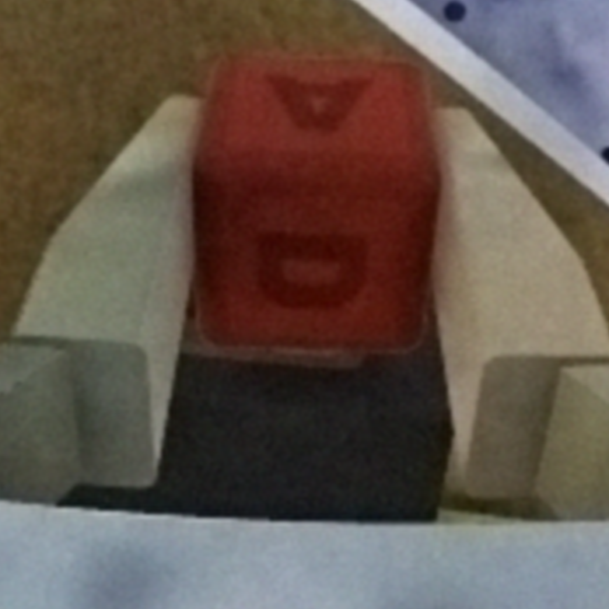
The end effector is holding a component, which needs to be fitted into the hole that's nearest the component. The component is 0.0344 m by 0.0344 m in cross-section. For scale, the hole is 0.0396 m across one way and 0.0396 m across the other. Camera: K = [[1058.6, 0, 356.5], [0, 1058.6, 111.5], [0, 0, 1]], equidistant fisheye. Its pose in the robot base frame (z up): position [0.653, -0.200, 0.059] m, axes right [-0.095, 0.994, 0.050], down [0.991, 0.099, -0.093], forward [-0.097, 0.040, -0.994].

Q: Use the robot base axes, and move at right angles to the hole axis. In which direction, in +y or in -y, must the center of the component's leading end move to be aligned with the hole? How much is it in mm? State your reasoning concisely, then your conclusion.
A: Move right ≈ -12.4 mm, along [-0.01, 1.00, -0.02]
Move away from the camera ≈ 17.9 mm, along [-0.44, -0.03, -0.90]
y: -12.4 × 1.0 + 17.9 × -0.03 = -12.9 mm
So: -y, 12.9 mm

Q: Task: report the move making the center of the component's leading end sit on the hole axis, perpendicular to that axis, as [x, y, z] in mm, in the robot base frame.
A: [-7.8, -12.8, -15.8]

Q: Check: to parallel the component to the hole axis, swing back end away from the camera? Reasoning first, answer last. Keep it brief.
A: If it were straight, the component would be seen about 60° from end-on
It's seen about 50° from end-on
Its back end leans 60 - 50 = 10° towards the camera, so its leading end points away from the camera
So: Yes

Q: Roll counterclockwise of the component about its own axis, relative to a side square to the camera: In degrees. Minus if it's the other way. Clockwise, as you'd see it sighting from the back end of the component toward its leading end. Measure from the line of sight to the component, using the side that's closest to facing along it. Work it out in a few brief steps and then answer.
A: Across its leading end, its midline runs from (209, 283) to (411, 290)
Square to the camera, that would run from (209, 282) to (411, 290)
So it's rolled about 1° counterclockwise
So: 1

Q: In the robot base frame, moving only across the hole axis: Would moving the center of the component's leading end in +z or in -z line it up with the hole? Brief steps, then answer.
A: Move right ≈ -12.4 mm, along [-0.01, 1.00, -0.02]
Move away from the camera ≈ 17.9 mm, along [-0.44, -0.03, -0.90]
z: -12.4 × -0.02 + 17.9 × -0.9 = -15.9 mm
So: -z

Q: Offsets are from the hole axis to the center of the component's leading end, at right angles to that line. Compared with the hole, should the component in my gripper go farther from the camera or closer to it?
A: It should go farther from the camera.

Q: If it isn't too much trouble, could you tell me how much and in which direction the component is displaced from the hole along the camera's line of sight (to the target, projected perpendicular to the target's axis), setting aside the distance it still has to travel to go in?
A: 17.9 mm toward the camera

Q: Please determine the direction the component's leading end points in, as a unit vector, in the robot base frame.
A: [0.81, 0.05, -0.58]

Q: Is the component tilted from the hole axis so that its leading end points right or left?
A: Right

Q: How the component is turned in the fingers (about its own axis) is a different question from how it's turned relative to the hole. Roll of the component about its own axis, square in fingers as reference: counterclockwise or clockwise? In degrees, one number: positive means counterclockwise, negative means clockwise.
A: 0
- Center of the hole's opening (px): (238, 286)
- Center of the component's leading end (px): (310, 287)
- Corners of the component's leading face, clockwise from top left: (218, 223), (405, 229), (418, 359), (200, 352)
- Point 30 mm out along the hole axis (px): (249, 135)
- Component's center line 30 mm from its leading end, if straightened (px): (328, 115)
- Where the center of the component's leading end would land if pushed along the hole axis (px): (304, 346)
